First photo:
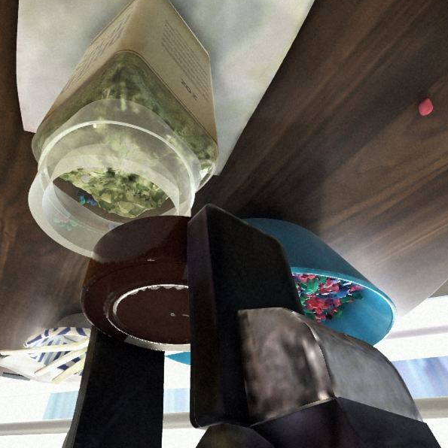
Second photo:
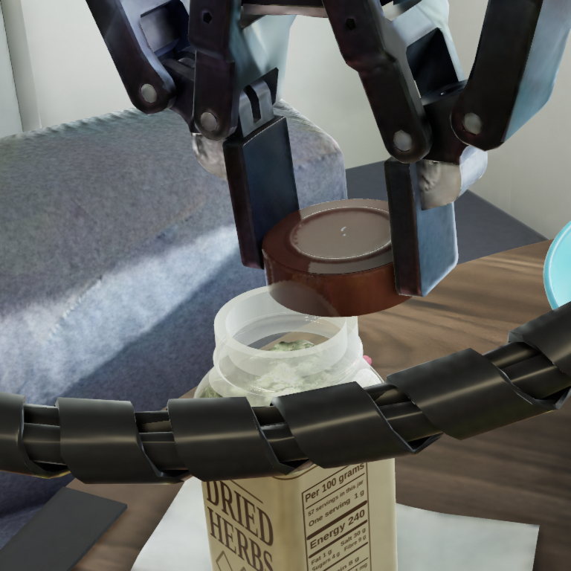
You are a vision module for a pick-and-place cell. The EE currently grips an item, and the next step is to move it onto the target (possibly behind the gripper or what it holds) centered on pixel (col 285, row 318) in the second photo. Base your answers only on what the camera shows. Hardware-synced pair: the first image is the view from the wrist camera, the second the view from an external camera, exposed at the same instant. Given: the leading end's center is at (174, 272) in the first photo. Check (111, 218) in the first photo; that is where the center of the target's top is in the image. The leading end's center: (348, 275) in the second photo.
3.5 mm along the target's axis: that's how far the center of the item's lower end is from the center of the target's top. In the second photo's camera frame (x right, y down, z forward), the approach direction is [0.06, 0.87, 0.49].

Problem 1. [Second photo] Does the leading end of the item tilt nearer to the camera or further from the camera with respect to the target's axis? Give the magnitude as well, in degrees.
0 degrees

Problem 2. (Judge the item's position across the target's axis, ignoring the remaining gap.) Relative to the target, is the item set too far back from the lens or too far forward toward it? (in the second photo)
Too far back from the lens, 15 mm.

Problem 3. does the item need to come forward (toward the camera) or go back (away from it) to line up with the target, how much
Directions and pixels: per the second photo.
forward, 15 mm
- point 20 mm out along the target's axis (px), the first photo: (92, 296)
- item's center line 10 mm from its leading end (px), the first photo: (172, 307)
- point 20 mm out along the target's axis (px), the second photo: (281, 250)
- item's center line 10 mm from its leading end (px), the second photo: (345, 242)
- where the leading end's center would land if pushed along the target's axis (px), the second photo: (349, 286)
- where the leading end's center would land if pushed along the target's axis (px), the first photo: (175, 261)
